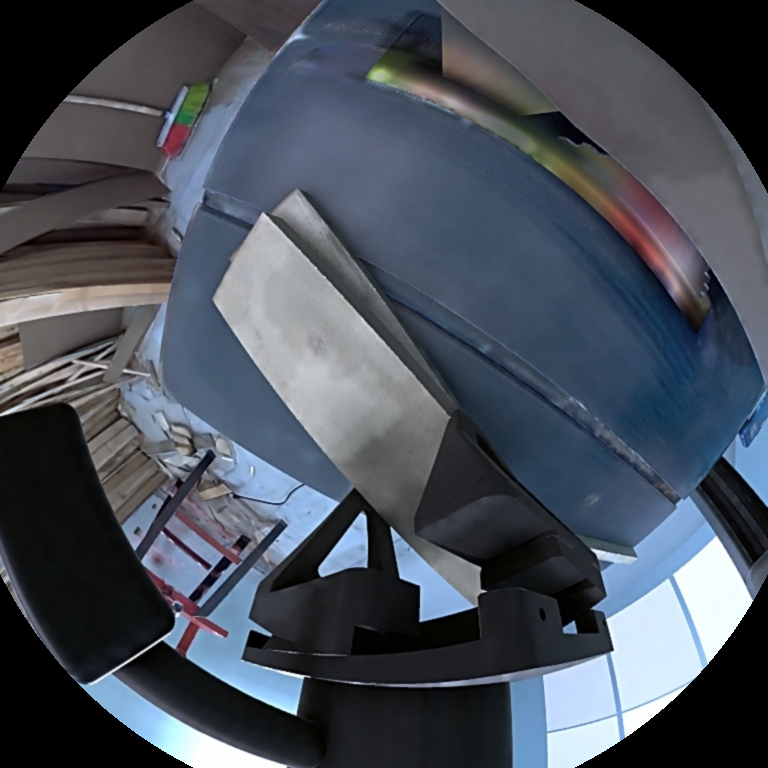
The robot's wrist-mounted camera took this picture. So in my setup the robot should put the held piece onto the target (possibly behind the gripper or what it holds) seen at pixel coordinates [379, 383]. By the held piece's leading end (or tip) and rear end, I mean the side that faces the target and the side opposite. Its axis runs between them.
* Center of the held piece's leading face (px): (388, 420)
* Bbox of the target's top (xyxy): [227, 187, 508, 518]
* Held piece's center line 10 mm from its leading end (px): (380, 428)
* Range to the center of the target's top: 17.6 cm
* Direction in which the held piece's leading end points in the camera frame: [0.36, -0.22, 0.91]
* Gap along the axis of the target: 36.8 mm
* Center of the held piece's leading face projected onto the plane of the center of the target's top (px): (395, 388)
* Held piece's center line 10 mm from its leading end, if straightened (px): (385, 432)
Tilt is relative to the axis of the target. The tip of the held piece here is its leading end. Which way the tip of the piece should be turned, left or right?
It should be turned to the left.
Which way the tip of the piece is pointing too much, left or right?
It points too much to the right.
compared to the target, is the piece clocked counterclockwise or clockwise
counterclockwise
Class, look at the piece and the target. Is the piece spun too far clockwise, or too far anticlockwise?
anticlockwise
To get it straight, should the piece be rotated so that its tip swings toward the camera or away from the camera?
Toward the camera
